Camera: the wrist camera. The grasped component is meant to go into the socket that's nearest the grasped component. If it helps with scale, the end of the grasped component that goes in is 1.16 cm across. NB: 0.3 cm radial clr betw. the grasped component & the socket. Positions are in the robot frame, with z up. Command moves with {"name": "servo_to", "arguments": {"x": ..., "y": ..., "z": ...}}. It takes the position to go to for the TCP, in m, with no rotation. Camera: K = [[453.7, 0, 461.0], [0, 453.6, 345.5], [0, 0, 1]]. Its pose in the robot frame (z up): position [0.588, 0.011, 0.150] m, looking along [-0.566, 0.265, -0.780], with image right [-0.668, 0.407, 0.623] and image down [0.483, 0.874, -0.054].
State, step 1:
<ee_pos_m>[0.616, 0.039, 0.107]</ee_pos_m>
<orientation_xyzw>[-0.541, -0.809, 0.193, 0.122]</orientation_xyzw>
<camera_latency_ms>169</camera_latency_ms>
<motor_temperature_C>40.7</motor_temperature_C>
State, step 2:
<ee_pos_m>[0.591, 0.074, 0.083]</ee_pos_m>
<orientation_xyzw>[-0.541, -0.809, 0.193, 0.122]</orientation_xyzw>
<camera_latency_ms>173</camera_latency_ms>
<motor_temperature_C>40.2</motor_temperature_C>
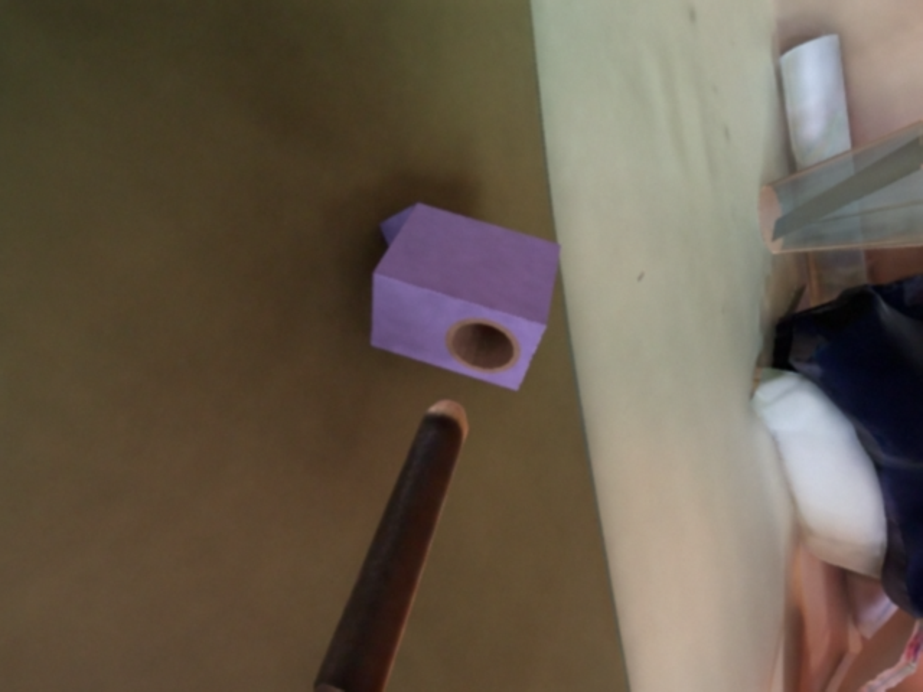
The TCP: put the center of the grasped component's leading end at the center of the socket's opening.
{"name": "servo_to", "arguments": {"x": 0.573, "y": 0.066, "z": 0.082}}

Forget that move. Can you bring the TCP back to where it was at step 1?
{"name": "servo_to", "arguments": {"x": 0.616, "y": 0.039, "z": 0.107}}

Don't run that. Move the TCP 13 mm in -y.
{"name": "servo_to", "arguments": {"x": 0.591, "y": 0.061, "z": 0.083}}
